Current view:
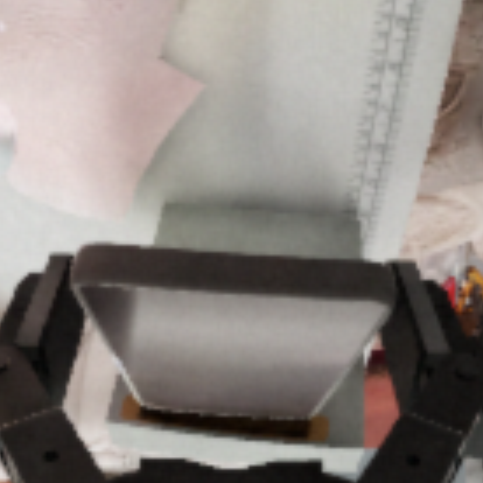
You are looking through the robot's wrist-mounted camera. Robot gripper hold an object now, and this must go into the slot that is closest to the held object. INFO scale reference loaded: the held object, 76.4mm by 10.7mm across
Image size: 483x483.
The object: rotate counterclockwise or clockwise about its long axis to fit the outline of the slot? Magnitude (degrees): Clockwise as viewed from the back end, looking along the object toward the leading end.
3° clockwise
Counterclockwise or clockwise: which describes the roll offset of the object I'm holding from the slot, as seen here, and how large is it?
Counterclockwise, 3°.
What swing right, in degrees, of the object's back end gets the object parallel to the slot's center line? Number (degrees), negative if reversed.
0
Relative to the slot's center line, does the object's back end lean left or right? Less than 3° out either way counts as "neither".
neither
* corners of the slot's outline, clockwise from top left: (141, 397), (311, 416), (310, 438), (136, 418)
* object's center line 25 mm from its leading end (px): (228, 393)
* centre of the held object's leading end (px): (227, 404)
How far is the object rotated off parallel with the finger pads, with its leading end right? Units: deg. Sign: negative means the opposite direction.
0
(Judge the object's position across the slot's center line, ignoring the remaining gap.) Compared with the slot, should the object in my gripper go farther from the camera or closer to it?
It should go closer to the camera.
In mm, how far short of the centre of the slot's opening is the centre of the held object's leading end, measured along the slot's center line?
Unclear at this size: roughly 3 to 34 mm. A closer look would help.
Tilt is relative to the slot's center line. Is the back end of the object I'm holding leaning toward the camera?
Yes.
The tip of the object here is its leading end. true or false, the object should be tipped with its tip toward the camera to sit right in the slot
true
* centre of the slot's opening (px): (224, 419)
